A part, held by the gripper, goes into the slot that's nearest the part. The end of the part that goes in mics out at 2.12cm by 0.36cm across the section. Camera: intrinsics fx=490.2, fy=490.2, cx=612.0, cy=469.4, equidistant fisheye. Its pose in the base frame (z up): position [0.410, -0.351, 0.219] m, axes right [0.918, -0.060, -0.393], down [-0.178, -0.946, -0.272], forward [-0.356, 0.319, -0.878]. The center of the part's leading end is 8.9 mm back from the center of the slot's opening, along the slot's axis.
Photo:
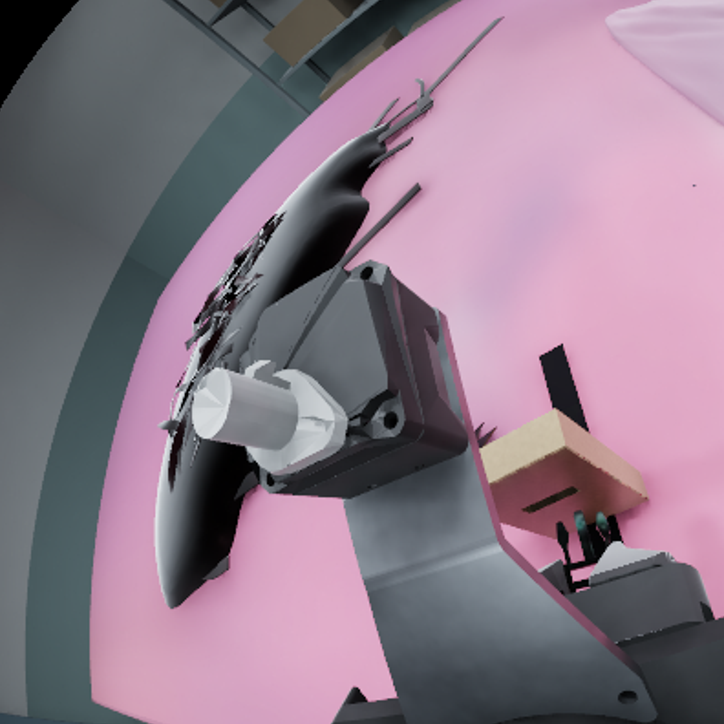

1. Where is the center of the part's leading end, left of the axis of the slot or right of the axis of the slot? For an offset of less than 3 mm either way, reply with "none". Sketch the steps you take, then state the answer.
Leading end at [577, 511], slot at [550, 500]
Gap along the axis ≈ 8.9 mm
Pushed straight in, it lands at [572, 492]
Its miss has a component of 23.2 px right
Scale that way ≈ 2.43 px/mm
Offset = 23.2 / 2.43 = 9.5 mm
Final answer: Right
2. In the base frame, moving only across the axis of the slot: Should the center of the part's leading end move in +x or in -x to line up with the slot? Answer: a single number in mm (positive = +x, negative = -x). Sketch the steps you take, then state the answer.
Move right ≈ -9.5 mm, along [0.89, 0.22, -0.41]
Move away from the camera ≈ 2.7 mm, along [-0.40, -0.10, -0.91]
x: -9.5 × 0.89 + 2.7 × -0.4 = -9.5 mm
Final answer: -9.5
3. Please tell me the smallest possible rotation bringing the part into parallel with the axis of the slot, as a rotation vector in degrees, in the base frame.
[0, 0, 1]
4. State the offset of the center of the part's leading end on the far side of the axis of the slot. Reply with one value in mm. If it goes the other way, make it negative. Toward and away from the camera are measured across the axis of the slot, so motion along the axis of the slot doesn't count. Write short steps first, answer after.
Leading end at [577, 511], slot at [550, 500]
Gap along the axis ≈ 8.9 mm
Pushed straight in, it lands at [572, 492]
Its miss has a component of 2.5 px toward the camera
Scale that way ≈ 0.91 px/mm
Offset = 2.5 / 0.91 = 2.7 mm
Final answer: -2.7
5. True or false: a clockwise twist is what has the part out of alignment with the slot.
True
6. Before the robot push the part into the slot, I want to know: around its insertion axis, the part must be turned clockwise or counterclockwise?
Counterclockwise
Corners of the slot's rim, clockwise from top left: [520, 509], [572, 486], [581, 490], [530, 513]
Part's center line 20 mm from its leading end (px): [590, 558]
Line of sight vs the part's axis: 71°
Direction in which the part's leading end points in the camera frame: [-0.26, -0.88, 0.39]
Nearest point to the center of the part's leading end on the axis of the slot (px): [555, 520]
